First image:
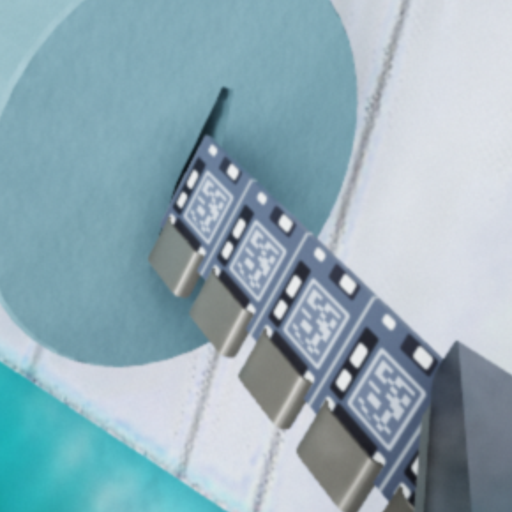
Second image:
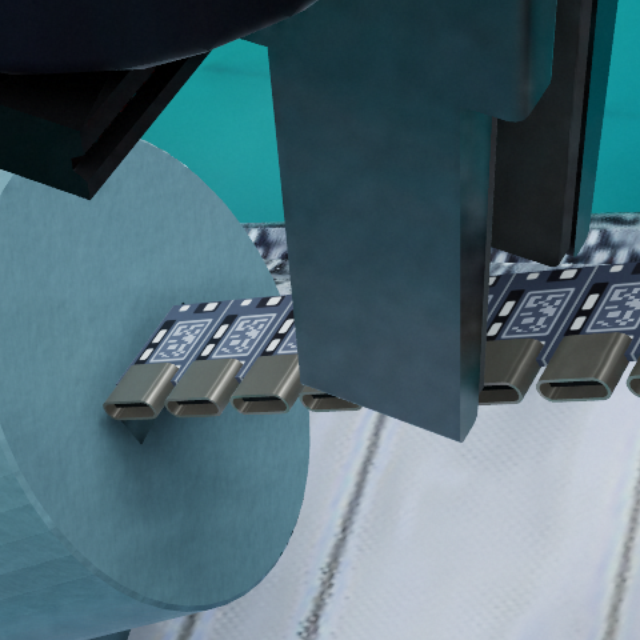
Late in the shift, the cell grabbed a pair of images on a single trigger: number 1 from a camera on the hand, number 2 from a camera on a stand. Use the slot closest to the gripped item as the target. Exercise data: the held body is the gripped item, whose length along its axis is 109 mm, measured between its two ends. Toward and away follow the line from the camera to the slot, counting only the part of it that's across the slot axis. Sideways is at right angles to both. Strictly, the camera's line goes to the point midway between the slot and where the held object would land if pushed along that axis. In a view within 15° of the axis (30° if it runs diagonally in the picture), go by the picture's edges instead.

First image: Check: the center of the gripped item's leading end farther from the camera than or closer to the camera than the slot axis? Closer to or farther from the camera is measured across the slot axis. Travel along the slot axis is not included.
Closer
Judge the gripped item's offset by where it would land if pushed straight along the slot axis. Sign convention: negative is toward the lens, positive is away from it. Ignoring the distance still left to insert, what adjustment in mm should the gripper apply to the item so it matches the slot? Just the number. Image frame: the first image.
2.4
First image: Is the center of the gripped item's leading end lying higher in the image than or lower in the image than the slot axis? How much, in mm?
Lower, 5.5 mm
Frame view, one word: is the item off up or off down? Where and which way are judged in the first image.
down
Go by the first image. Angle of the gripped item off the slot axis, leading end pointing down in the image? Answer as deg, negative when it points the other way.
-8.1
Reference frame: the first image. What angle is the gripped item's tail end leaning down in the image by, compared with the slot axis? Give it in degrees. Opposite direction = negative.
8.1
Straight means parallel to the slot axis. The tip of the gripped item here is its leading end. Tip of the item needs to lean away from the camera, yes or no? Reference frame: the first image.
Yes
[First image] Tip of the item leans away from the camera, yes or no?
No
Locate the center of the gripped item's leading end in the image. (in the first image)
(177, 194)
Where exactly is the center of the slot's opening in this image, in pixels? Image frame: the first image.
(202, 164)
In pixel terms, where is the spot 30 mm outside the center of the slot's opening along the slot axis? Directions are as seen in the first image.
(348, 261)
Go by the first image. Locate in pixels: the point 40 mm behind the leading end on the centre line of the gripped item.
(384, 418)
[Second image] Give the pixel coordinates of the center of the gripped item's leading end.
(137, 359)
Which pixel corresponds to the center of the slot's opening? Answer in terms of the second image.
(157, 365)
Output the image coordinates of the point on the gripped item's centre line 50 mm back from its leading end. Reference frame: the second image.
(452, 333)
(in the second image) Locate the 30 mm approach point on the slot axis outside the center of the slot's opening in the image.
(338, 302)
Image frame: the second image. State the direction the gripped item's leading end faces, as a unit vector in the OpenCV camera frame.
[-0.73, 0.03, 0.69]
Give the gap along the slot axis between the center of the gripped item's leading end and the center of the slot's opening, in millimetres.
1.9 mm
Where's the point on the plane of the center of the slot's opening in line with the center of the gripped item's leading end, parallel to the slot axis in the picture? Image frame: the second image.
(126, 363)
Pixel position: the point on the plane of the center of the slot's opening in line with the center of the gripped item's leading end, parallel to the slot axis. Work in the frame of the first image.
(170, 188)
